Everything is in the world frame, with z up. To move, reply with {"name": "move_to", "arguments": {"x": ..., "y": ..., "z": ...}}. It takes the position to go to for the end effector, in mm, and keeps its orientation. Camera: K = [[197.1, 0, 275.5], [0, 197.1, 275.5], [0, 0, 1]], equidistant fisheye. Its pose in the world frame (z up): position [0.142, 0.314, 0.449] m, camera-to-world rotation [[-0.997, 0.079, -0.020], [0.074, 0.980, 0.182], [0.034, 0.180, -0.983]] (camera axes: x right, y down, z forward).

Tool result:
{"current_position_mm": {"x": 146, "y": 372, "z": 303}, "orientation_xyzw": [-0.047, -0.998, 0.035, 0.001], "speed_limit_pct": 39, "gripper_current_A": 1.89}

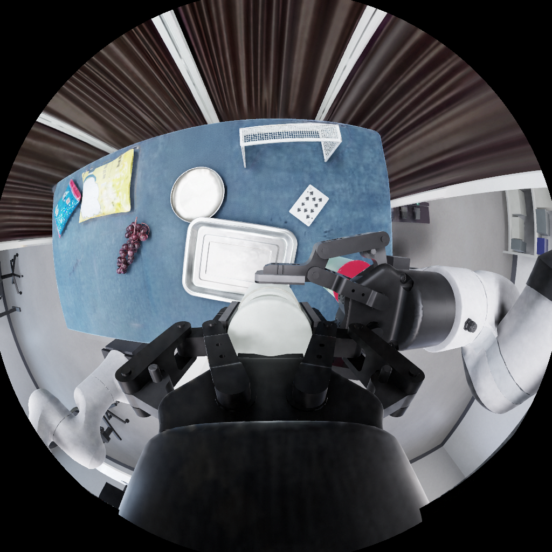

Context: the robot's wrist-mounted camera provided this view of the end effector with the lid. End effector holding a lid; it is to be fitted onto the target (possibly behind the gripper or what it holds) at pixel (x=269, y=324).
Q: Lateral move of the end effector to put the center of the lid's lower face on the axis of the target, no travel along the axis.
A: {"name": "move_to", "arguments": {"x": 146, "y": 366, "z": 303}}
